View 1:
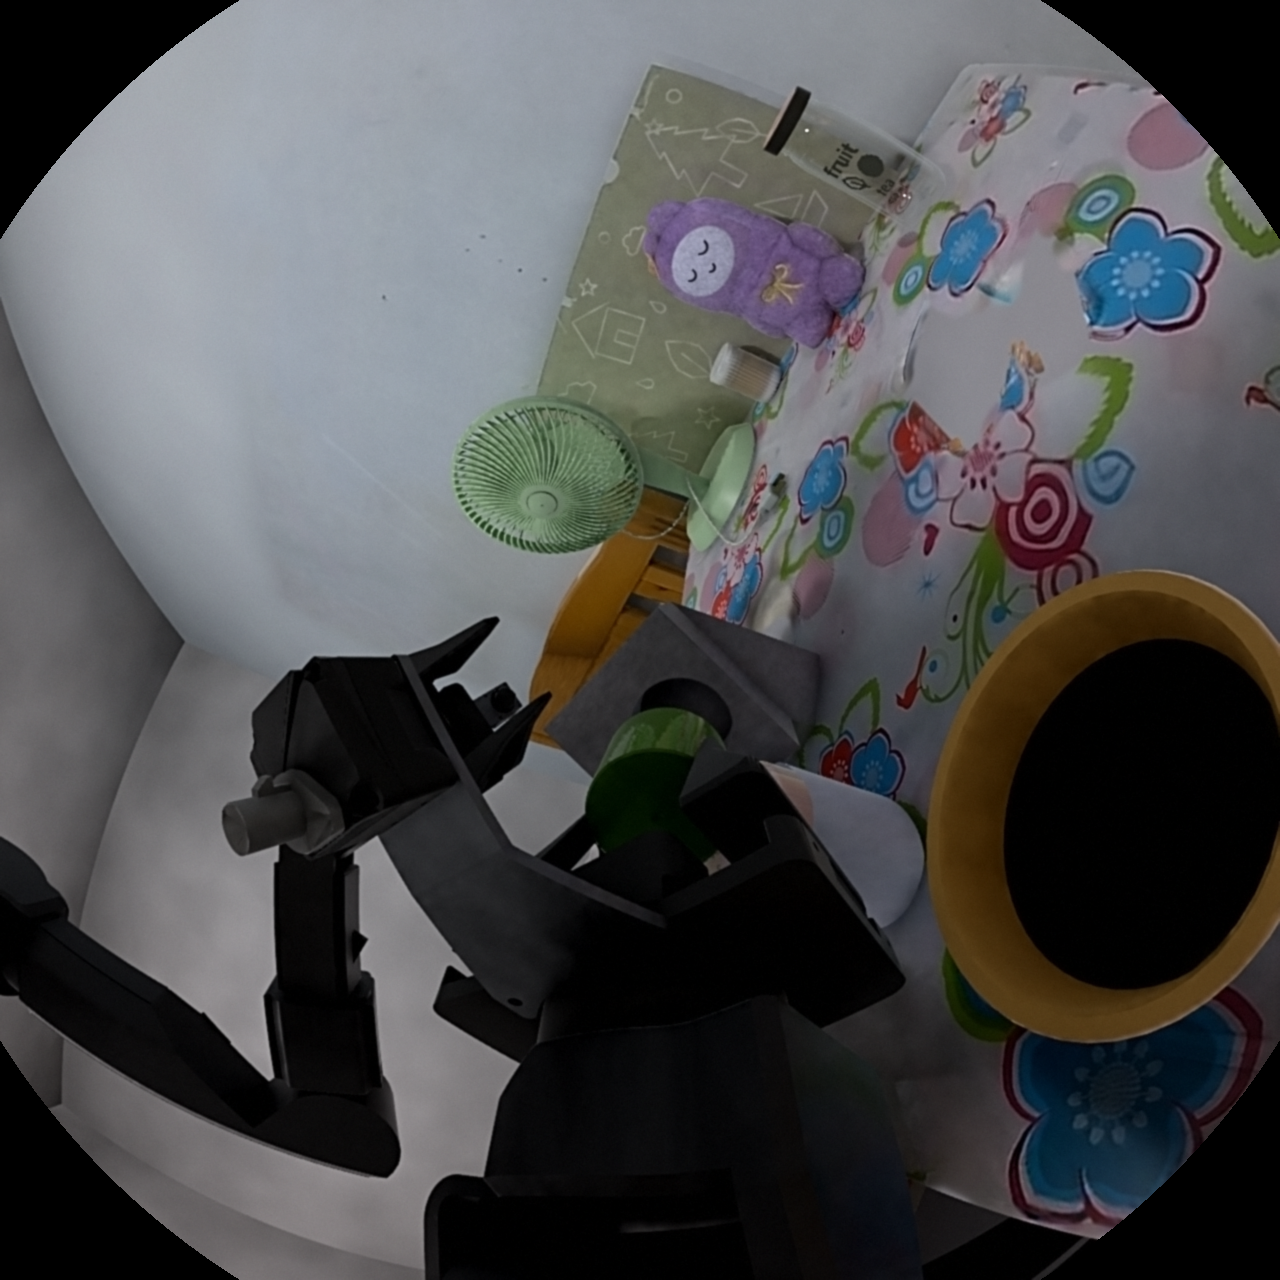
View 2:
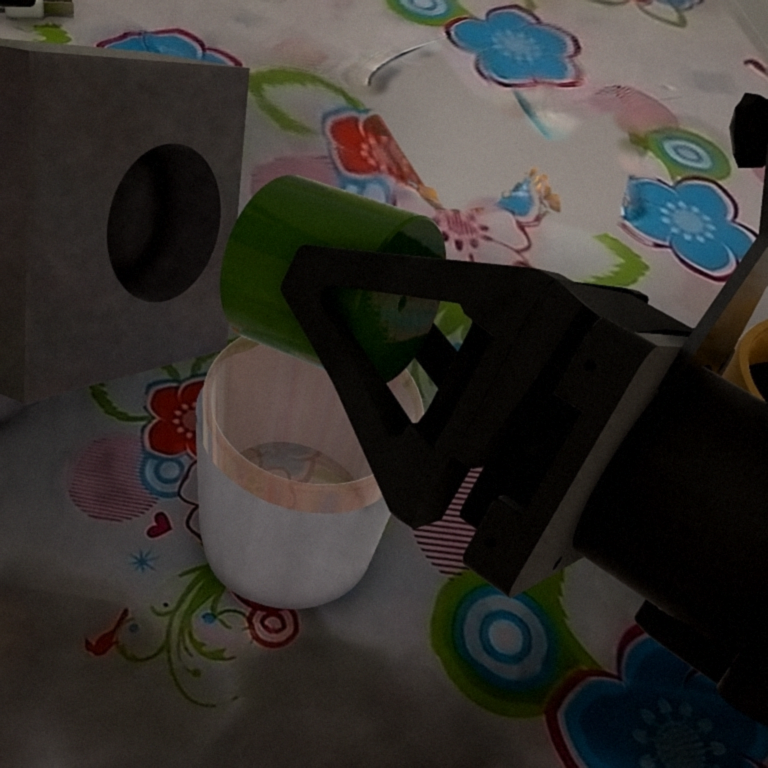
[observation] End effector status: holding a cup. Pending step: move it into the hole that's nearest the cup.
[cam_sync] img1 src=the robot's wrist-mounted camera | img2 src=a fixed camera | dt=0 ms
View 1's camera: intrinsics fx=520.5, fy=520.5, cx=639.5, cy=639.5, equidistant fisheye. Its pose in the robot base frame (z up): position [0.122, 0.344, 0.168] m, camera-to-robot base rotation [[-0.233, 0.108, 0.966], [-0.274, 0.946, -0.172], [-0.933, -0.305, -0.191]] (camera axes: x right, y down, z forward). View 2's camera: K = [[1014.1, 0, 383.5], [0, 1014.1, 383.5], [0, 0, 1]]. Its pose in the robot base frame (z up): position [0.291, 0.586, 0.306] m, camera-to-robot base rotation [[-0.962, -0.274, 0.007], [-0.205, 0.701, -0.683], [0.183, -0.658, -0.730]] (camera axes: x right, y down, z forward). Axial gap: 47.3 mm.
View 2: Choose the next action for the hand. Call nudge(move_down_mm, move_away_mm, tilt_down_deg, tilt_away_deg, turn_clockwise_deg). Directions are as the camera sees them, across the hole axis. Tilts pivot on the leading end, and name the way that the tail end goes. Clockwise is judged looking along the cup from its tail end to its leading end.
nudge(-1.5, 1.8, -4, -2, 0)
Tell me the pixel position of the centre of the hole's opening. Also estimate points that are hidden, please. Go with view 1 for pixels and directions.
(681, 728)
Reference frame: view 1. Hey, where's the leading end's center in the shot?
(666, 765)
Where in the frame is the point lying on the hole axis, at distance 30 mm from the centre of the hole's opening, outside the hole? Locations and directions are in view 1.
(673, 747)
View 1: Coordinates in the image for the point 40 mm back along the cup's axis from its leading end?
(658, 809)
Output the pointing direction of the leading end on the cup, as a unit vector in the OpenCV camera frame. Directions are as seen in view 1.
[0.12, -0.17, 0.98]
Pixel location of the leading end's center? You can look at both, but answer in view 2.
(276, 258)
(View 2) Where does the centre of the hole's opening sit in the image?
(167, 224)
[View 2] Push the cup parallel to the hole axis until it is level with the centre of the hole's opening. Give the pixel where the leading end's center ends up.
(162, 227)
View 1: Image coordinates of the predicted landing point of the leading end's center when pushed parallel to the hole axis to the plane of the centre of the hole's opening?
(679, 732)
